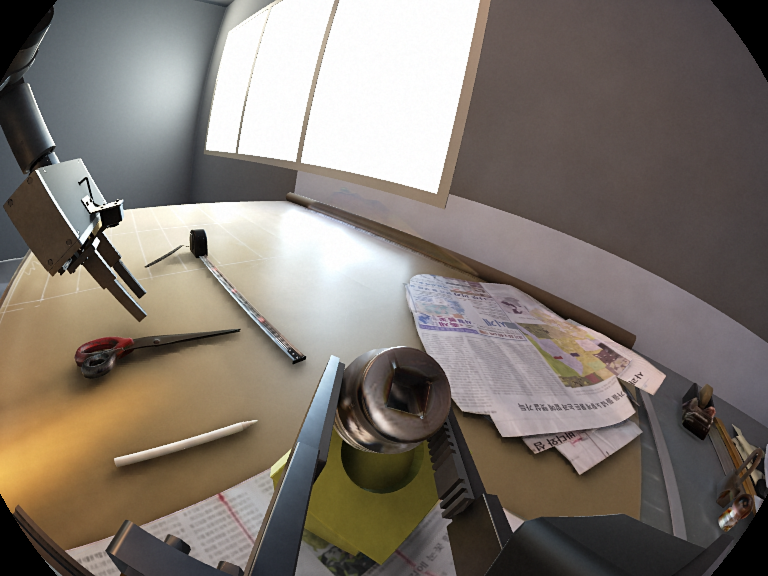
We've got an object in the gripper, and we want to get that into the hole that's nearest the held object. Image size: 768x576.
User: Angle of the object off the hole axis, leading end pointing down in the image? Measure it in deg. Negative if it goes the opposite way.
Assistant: 2.3

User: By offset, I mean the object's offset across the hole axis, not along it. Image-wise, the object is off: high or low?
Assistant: High

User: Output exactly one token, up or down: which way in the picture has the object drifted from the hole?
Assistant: up

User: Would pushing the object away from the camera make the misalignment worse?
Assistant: No

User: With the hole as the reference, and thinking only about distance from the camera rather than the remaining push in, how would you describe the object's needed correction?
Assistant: Further from the camera

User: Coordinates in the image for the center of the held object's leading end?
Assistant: (374, 406)

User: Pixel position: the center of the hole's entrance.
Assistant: (384, 452)

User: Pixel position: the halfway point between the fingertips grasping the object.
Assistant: (386, 393)

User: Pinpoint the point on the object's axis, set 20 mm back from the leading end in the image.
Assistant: (390, 400)

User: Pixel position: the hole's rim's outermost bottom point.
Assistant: (384, 493)

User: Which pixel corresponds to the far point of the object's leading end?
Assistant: (417, 407)

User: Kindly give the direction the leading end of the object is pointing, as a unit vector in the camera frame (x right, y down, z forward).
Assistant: [-0.34, 0.46, 0.82]

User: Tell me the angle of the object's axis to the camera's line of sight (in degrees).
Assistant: 19.3

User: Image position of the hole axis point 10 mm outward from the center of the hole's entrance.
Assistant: (391, 453)

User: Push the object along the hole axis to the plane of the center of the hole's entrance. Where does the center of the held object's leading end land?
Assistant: (363, 408)
